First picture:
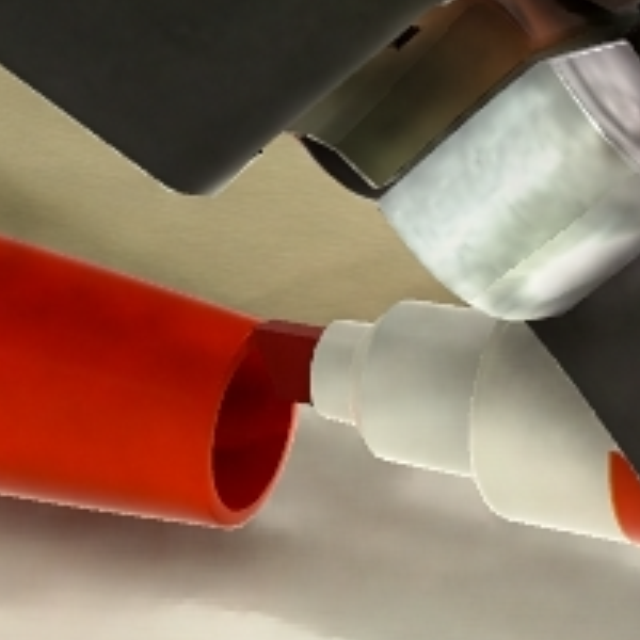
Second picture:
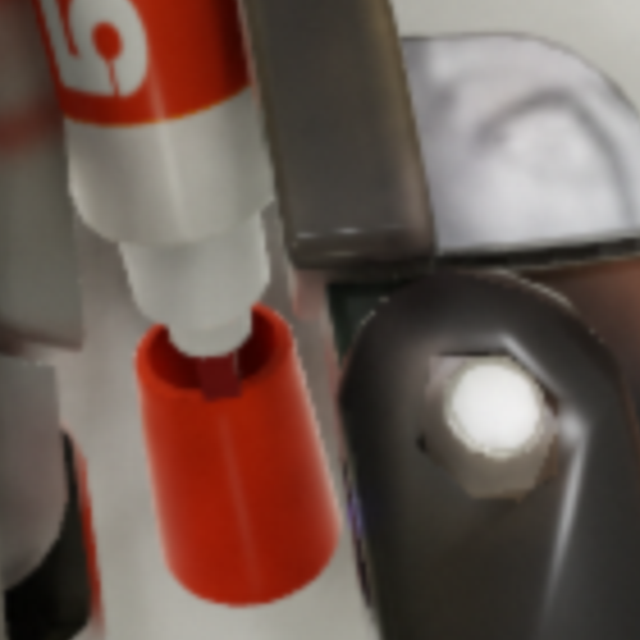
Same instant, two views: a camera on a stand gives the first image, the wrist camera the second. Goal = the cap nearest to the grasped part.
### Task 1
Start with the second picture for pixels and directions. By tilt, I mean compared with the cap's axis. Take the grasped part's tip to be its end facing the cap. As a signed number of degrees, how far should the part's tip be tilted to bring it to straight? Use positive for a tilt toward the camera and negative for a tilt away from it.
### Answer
+3°
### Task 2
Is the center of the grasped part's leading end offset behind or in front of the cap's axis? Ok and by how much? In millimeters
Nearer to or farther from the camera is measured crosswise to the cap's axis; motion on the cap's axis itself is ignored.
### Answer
in front, 6.4 mm
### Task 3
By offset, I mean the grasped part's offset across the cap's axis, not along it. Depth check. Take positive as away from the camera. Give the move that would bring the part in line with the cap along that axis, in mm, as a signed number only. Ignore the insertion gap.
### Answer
+6.4
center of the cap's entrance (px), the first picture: [252, 426]
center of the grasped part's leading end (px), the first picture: [260, 343]
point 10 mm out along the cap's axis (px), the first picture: [379, 456]
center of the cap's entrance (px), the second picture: [212, 345]
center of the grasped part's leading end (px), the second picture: [222, 387]
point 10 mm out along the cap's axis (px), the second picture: [193, 254]
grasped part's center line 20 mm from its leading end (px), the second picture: [181, 195]
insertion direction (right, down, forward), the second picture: [0.18, 0.90, 0.41]
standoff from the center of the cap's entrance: 0.4 mm
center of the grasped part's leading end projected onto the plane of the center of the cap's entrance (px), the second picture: [222, 390]
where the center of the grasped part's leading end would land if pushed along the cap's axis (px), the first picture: [255, 342]
